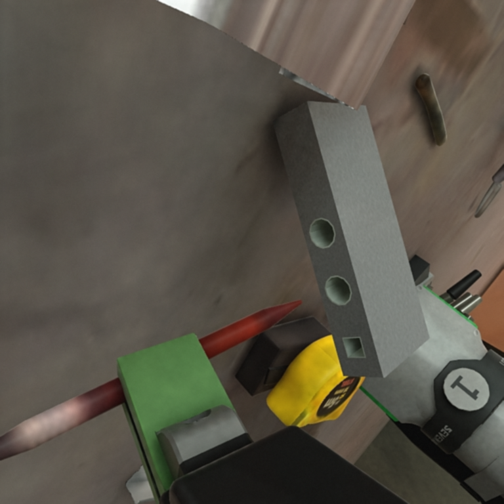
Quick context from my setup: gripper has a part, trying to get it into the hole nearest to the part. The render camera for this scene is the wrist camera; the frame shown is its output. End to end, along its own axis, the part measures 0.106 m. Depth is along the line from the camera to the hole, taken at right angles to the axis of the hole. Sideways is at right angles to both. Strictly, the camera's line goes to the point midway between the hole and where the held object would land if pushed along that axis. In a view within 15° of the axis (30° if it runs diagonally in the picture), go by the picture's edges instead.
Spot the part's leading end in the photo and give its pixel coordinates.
(301, 301)

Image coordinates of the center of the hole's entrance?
(337, 290)

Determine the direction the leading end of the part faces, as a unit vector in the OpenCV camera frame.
[0.78, -0.29, 0.55]

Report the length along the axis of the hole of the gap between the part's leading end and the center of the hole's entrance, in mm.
20 mm

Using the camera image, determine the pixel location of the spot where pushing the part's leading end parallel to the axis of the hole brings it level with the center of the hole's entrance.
(331, 287)

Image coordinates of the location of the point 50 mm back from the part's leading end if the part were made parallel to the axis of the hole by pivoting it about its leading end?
(197, 350)

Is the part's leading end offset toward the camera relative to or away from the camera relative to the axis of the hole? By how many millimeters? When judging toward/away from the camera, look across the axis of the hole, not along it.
Away, 2 mm

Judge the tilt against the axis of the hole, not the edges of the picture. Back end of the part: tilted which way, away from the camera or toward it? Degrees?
Away from the camera, 11.4°

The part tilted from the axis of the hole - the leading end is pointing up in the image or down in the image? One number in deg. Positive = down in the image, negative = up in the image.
-0.6

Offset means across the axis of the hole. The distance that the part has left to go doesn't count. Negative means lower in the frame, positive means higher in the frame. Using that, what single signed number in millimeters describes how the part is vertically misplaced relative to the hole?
+2 mm

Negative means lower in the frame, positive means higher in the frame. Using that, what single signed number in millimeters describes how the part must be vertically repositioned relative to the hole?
-2 mm
